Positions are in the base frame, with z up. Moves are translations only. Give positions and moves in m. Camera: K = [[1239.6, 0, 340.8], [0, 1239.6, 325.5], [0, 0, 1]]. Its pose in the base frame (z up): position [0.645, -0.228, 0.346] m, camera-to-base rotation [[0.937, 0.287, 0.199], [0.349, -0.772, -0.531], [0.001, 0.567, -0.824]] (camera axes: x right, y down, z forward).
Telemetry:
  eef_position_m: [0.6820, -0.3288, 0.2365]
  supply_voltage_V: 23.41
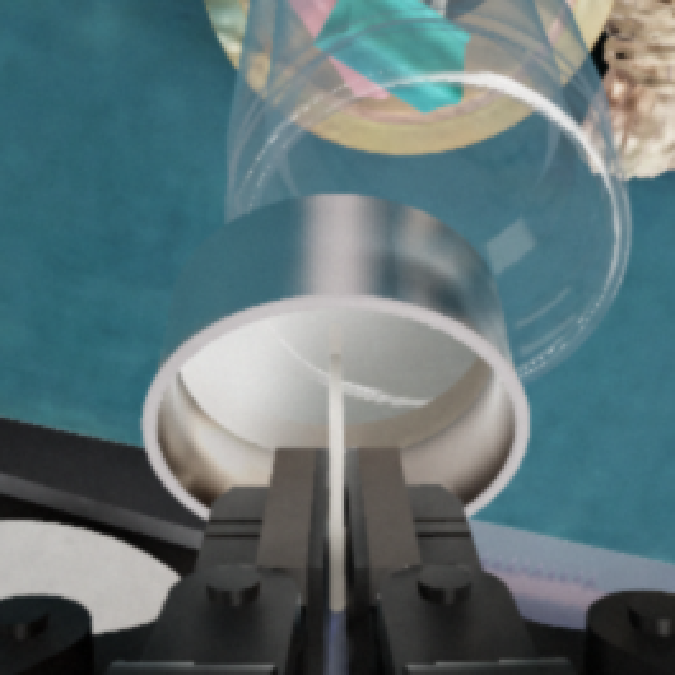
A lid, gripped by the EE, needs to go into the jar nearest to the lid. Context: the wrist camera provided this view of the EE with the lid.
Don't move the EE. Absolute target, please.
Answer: [0.6820, -0.3288, 0.2365]

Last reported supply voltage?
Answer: 23.41 V
